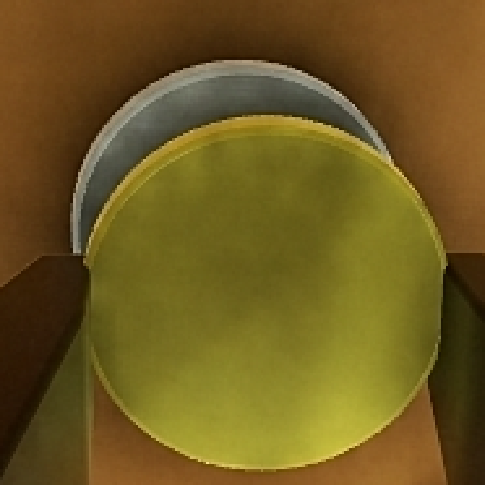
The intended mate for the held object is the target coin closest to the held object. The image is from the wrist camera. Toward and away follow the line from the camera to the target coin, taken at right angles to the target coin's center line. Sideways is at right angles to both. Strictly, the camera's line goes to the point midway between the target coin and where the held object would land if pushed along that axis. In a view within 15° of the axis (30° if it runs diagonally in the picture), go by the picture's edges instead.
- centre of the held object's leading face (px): (262, 287)
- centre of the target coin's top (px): (240, 231)
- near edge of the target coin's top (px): (181, 77)
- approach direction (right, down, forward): [-0.09, -0.24, 0.97]
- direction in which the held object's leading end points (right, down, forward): [-0.02, -0.26, 0.96]
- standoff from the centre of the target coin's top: 8.6 mm
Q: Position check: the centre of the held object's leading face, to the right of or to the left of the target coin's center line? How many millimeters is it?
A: right, 0.1 mm
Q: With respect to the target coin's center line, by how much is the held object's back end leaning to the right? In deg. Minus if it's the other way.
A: -3.7
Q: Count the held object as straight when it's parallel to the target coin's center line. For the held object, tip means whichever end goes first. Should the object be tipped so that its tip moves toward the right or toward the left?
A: Its tip should move toward the left.
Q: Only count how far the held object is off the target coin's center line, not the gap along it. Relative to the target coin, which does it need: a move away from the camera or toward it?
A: toward
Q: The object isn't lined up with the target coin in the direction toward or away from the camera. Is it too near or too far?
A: Too far
